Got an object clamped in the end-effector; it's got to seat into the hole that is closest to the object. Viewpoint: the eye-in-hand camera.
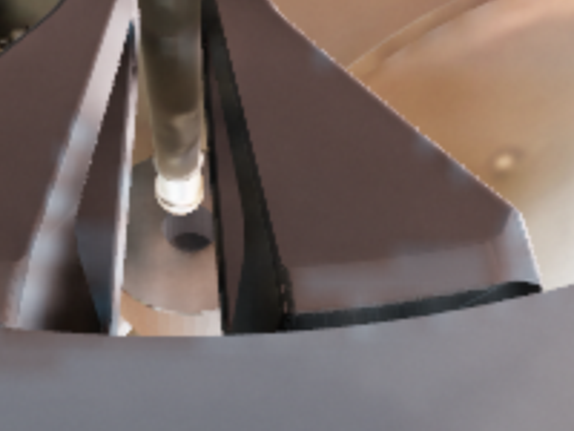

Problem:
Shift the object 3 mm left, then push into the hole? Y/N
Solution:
No. That move goes the wrong way. Swing the object's rear end 9 degrees farther from the camera, pivoting on its leading end. Shift the object 3 mm right. Then slide it straight in.
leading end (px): (179, 194)
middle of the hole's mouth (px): (190, 227)
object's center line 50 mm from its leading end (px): (176, 131)
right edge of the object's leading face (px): (202, 194)
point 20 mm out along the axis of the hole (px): (190, 202)
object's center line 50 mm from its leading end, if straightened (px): (177, 104)
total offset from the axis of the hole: 3 mm
